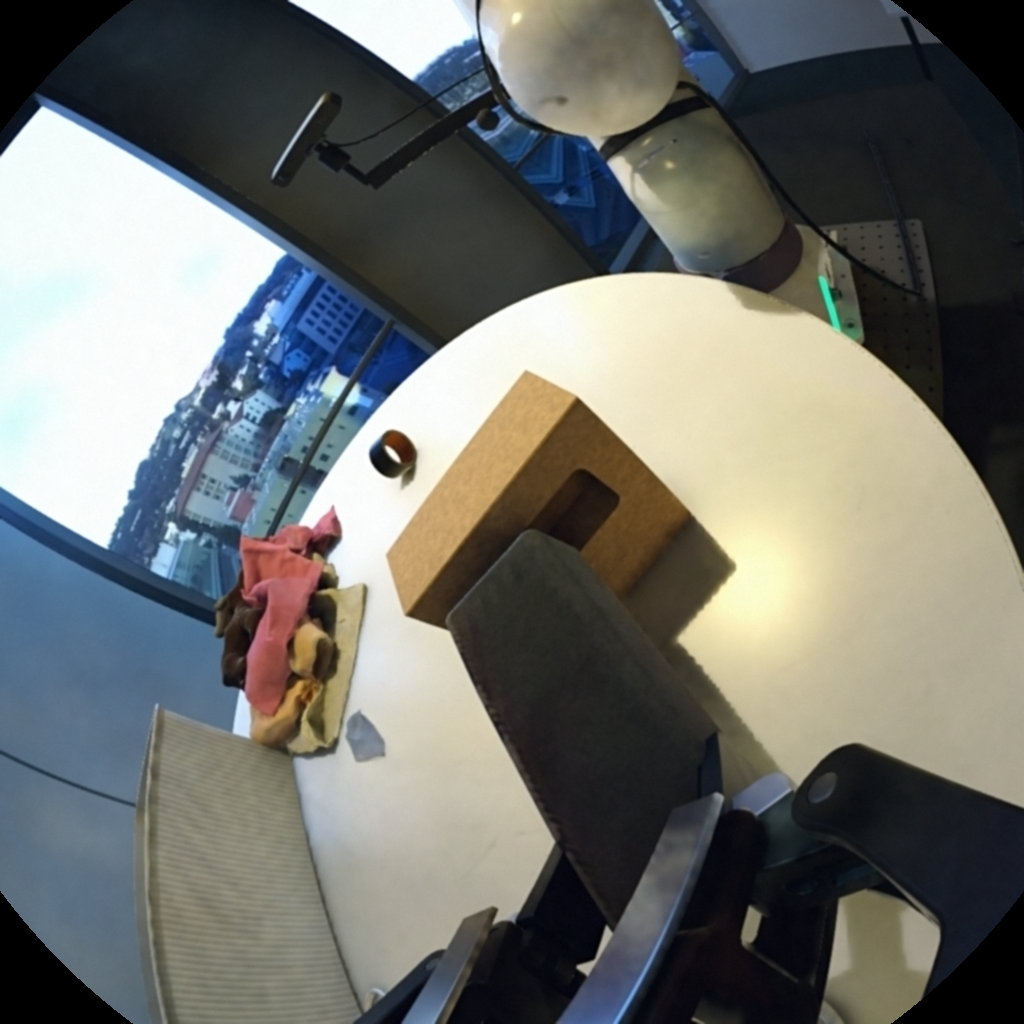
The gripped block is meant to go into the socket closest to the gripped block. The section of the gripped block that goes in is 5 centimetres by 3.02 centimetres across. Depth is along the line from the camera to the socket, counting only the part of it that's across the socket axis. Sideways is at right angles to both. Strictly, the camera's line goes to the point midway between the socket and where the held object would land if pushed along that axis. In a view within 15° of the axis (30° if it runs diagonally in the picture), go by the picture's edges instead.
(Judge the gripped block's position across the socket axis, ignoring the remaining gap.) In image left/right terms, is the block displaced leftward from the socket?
Yes

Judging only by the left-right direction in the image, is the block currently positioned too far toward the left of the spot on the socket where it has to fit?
Yes

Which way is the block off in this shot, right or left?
It's off to the left.

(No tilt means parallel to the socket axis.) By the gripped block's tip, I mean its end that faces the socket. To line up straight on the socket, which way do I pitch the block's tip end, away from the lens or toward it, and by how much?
Away from the lens, 7°

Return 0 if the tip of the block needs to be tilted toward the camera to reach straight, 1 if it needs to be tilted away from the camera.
1

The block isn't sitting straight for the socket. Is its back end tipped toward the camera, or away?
Away

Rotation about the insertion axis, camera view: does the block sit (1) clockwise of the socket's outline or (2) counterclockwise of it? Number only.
2
